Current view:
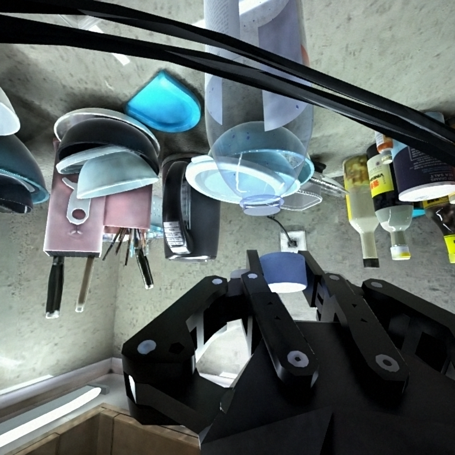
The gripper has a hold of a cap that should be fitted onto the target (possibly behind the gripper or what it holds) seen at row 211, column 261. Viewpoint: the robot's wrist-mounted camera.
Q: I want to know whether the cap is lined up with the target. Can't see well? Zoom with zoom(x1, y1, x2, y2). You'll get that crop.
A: zoom(200, 180, 350, 330)
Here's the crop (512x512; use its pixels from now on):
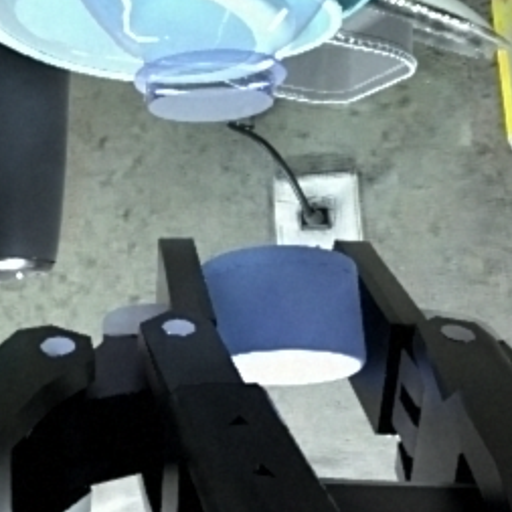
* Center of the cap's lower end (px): [274, 272]
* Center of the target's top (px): [210, 106]
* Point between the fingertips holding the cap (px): [258, 281]
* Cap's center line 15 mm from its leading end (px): [281, 349]
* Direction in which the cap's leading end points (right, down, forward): [0.02, -0.89, 0.45]
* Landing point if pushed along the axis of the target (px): [264, 104]
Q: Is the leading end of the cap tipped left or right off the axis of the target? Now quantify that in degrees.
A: Left, 1 degree
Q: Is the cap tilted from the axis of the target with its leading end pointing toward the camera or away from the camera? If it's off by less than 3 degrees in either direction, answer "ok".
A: Away
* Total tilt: 15 degrees
